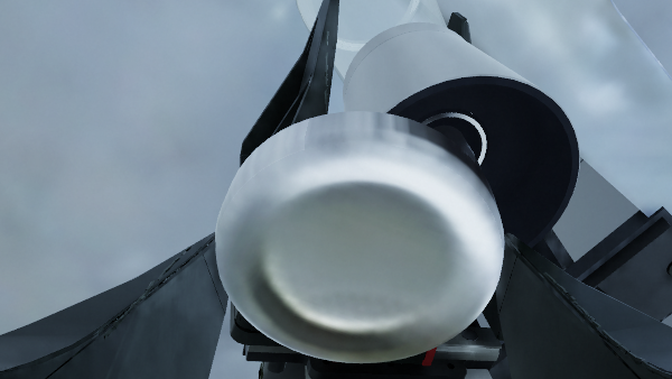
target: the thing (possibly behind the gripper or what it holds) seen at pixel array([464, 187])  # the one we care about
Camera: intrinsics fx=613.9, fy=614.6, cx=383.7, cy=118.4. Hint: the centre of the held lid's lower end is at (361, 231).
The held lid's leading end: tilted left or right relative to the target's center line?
Right
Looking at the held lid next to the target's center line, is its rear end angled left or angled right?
Left
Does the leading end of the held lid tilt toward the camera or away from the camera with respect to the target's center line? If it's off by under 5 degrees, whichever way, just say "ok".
ok
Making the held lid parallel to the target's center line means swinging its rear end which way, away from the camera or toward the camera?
Away
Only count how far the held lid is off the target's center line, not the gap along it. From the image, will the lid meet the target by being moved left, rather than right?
No
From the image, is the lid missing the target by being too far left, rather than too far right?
Yes
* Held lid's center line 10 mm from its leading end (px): (359, 260)
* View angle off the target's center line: 39.1 degrees
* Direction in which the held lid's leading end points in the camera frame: [0.00, -0.48, 0.88]
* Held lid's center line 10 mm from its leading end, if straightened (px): (368, 259)
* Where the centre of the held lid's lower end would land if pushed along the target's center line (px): (356, 213)
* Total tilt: 10.5 degrees
